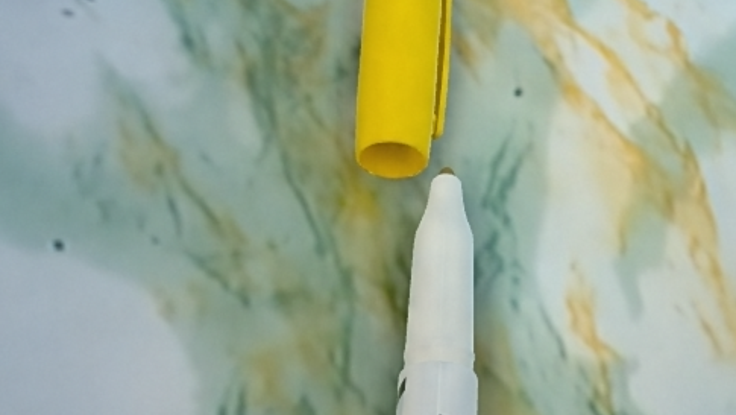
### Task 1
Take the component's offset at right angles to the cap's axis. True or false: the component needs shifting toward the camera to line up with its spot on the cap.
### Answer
False
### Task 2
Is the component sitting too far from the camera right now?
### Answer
No
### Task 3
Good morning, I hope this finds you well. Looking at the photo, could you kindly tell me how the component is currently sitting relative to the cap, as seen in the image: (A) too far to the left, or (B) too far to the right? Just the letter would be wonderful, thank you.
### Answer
B
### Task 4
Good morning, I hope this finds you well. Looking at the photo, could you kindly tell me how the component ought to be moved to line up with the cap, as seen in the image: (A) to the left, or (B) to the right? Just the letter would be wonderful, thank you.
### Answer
A
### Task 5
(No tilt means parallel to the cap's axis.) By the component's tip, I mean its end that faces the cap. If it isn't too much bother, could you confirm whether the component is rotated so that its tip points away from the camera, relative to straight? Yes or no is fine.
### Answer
Yes
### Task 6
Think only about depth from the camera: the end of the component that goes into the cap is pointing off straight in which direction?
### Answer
Away from the camera
